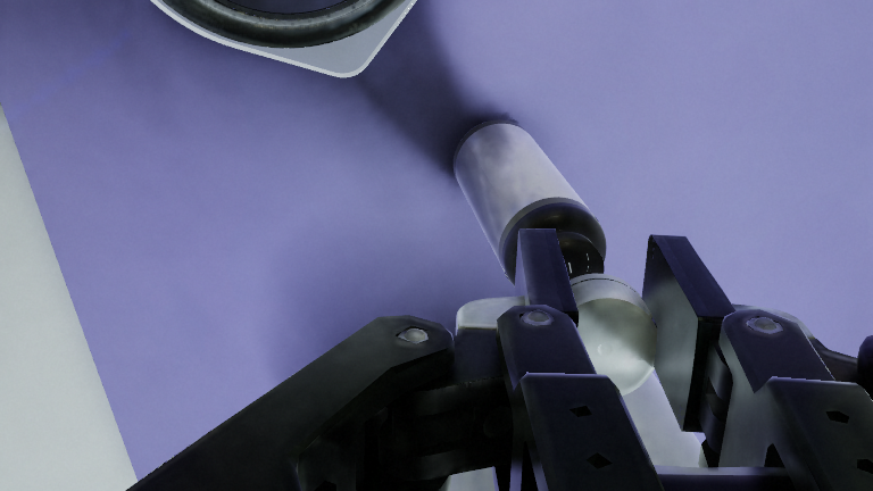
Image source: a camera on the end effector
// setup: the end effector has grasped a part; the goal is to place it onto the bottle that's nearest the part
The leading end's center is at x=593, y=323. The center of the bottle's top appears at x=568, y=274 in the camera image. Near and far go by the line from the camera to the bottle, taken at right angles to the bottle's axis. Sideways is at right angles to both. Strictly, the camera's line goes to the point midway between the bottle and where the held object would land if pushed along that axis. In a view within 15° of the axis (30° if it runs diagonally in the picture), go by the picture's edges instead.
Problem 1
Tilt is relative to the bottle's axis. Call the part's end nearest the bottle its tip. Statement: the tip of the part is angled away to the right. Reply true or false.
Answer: true
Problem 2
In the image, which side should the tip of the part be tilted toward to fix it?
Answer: Left
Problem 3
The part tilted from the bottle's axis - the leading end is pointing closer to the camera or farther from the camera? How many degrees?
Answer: farther, 15°
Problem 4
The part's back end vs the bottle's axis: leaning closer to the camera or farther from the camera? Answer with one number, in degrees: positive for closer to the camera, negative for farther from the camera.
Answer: +15
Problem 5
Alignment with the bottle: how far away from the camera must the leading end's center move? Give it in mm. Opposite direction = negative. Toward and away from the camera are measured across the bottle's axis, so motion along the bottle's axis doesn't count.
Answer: -3.0
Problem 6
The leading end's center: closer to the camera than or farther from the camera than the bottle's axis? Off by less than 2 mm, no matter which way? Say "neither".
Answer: farther
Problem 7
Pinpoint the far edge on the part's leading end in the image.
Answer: x=619, y=364
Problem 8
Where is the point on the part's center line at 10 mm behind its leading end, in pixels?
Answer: x=602, y=342
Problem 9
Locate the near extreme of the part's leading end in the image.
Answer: x=567, y=280
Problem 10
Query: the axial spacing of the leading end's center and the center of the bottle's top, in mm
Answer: 14.7 mm
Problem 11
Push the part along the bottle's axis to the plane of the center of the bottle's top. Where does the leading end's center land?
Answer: x=571, y=286
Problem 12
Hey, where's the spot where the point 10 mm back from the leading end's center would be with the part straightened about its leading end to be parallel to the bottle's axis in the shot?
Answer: x=611, y=351
